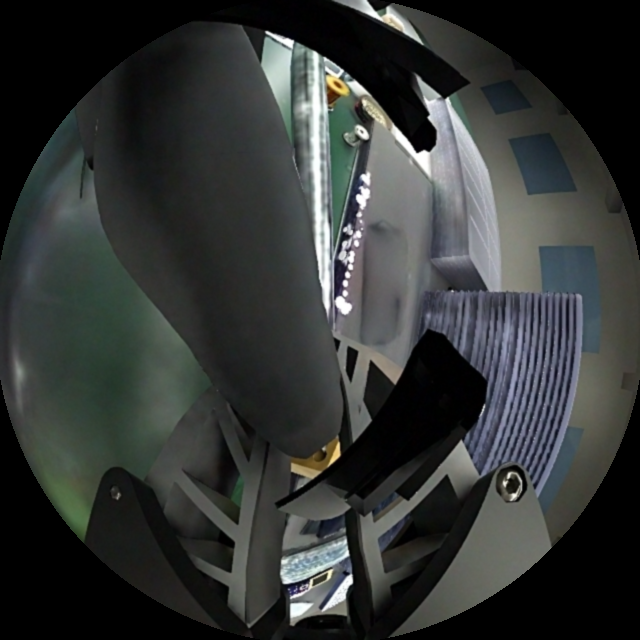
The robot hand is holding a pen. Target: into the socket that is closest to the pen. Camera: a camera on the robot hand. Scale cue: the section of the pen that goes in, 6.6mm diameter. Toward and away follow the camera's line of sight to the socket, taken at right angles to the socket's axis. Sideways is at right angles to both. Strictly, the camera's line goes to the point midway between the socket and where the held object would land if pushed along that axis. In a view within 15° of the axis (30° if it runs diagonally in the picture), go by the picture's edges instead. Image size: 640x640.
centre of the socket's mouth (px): [319, 455]
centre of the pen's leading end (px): [324, 451]
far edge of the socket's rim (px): [315, 451]
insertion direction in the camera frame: [0.47, 0.79, 0.40]
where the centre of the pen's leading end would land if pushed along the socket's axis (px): [326, 453]
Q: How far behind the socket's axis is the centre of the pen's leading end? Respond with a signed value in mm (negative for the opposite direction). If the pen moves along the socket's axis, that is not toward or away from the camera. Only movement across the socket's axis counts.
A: -2.8
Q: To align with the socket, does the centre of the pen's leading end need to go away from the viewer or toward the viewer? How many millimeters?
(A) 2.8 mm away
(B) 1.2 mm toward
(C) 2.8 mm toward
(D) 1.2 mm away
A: A
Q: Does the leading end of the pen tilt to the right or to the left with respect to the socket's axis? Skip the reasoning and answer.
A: left
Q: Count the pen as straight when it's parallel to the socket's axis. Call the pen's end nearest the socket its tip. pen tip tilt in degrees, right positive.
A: -21
